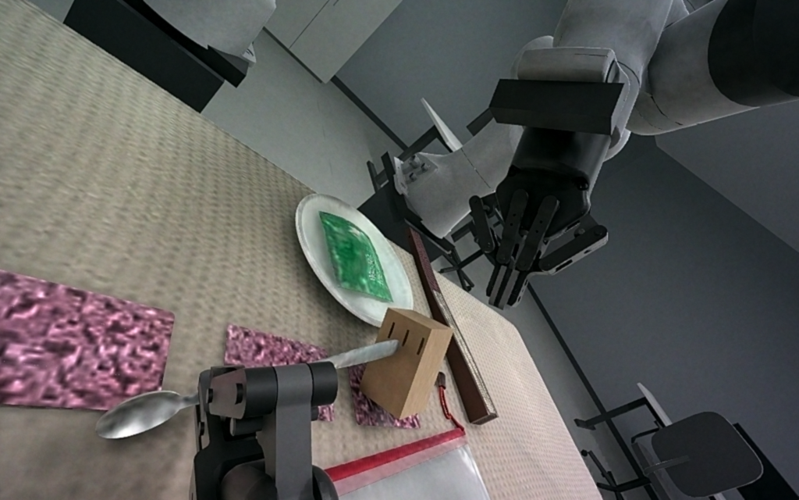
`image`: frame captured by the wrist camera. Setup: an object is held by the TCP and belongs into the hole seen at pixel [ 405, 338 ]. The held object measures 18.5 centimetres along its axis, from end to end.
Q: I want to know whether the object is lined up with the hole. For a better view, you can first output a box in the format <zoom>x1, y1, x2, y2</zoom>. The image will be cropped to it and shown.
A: <zoom>350, 290, 450, 390</zoom>
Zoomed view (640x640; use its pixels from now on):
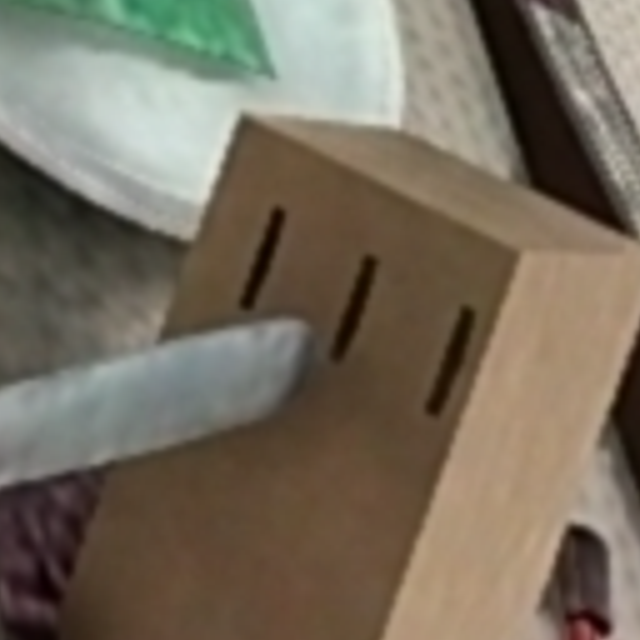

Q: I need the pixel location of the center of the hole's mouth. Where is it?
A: (355, 309)

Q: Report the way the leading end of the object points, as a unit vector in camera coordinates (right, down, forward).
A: [0.64, 0.05, 0.77]

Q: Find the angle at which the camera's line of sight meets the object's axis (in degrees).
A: 41°

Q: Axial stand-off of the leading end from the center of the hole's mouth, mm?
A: 4.2 mm

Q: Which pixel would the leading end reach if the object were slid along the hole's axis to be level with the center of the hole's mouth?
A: (334, 356)

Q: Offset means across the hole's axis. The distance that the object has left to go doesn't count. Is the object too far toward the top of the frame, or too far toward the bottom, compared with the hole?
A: Too far toward the bottom

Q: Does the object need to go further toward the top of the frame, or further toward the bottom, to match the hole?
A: Further toward the top

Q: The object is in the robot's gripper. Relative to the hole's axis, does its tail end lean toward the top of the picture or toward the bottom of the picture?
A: Down

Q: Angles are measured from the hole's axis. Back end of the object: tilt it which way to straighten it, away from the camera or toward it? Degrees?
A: Toward the camera, 8°

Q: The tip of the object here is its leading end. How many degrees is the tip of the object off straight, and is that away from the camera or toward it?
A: 8°, toward the camera

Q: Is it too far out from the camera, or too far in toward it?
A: Too far out from the camera, 3.3 mm.

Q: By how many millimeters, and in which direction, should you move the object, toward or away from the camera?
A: 3.3 mm toward the camera
